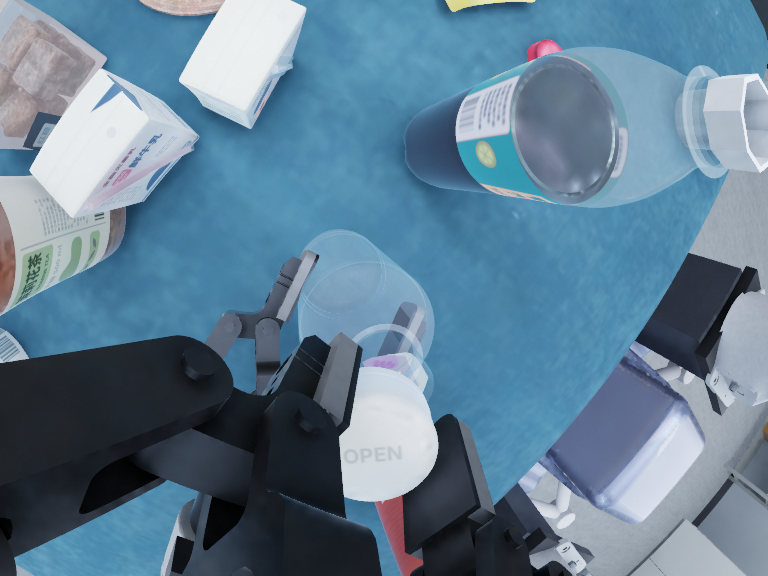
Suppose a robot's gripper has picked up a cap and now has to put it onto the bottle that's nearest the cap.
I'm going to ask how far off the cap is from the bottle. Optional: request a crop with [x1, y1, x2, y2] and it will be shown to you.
[190, 230, 470, 510]
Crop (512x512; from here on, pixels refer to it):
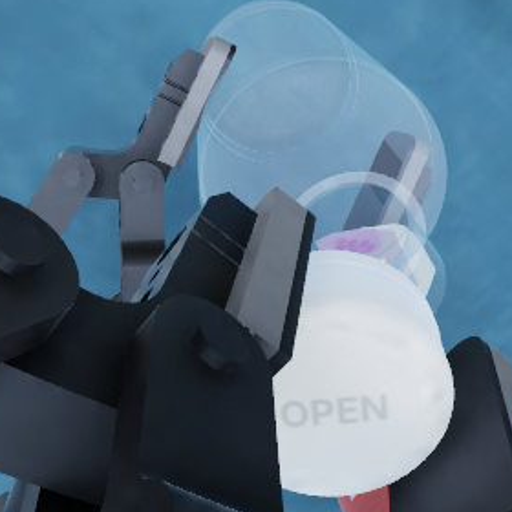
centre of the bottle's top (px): [355, 244]
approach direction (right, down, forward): [-0.22, -0.27, 0.94]
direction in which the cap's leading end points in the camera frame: [-0.07, -0.17, 0.98]
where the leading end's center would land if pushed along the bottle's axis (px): [295, 246]
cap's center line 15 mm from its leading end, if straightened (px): [350, 410]

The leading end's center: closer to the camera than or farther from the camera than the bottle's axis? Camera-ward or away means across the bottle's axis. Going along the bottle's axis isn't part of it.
closer

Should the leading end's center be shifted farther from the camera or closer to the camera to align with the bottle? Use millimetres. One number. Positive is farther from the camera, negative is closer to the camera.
4.8

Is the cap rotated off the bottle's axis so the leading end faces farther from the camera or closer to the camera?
farther

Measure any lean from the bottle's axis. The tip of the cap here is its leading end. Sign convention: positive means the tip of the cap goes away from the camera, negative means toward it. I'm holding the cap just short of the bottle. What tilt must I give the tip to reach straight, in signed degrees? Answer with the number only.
-9

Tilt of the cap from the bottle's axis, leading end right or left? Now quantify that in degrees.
right, 6°

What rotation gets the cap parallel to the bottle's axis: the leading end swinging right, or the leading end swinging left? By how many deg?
left, 6°
